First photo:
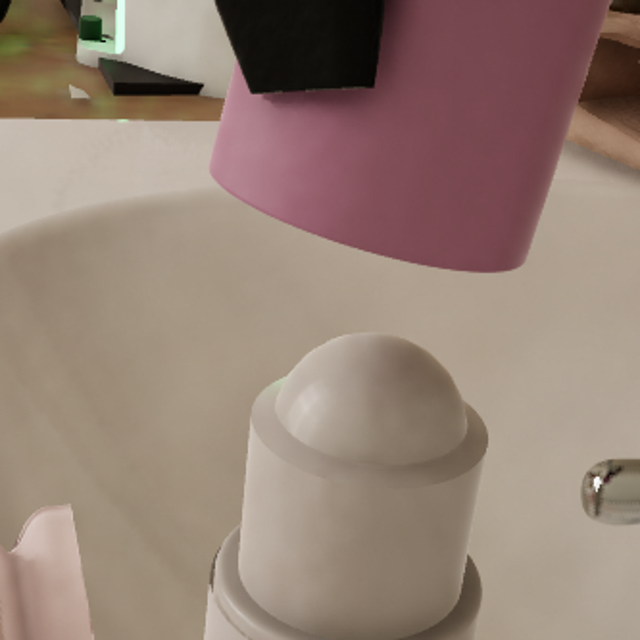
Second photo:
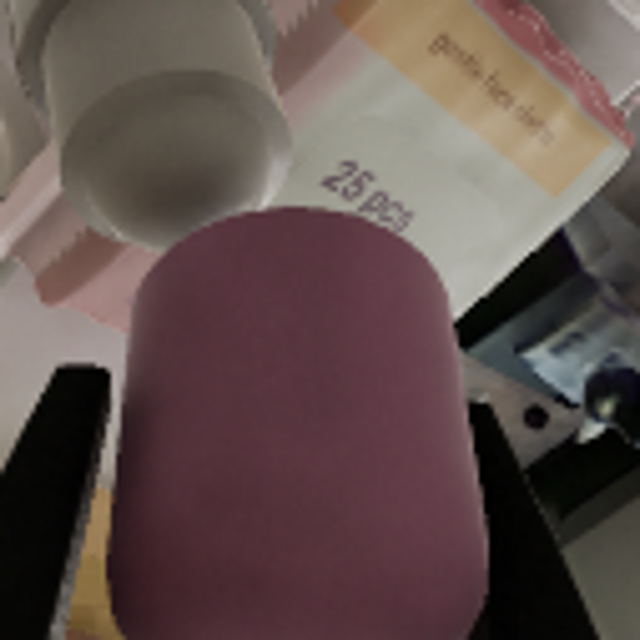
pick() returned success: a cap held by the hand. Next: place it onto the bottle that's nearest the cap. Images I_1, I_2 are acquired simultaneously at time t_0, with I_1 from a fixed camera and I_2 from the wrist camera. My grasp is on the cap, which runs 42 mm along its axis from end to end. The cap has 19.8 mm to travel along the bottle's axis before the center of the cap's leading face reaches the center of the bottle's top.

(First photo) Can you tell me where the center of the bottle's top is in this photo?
(381, 344)

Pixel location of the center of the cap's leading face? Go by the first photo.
(368, 212)

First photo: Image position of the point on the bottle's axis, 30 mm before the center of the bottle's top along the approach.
(413, 108)

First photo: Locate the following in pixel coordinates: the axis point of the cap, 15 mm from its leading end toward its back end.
(407, 80)

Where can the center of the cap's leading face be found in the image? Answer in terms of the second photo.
(292, 329)

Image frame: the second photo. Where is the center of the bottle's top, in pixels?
(194, 222)

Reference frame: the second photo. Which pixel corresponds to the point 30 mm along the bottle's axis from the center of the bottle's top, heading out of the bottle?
(242, 411)

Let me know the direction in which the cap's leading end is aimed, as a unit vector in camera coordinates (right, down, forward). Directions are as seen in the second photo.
[-0.07, -0.66, 0.75]

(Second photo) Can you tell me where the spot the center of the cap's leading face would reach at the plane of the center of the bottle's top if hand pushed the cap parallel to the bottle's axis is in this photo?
(256, 213)

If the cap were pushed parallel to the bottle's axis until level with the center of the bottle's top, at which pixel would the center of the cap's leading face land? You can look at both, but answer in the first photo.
(349, 367)

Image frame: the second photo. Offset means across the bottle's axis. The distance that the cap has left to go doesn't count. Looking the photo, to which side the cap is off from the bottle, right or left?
Right

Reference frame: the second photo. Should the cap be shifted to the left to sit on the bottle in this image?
Yes

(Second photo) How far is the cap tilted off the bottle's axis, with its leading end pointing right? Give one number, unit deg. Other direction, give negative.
+11

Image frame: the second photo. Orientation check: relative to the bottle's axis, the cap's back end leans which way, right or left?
Left

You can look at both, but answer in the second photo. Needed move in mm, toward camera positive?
1.4 mm

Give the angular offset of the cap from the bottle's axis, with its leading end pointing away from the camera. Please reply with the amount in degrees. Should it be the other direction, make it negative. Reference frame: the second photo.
+6
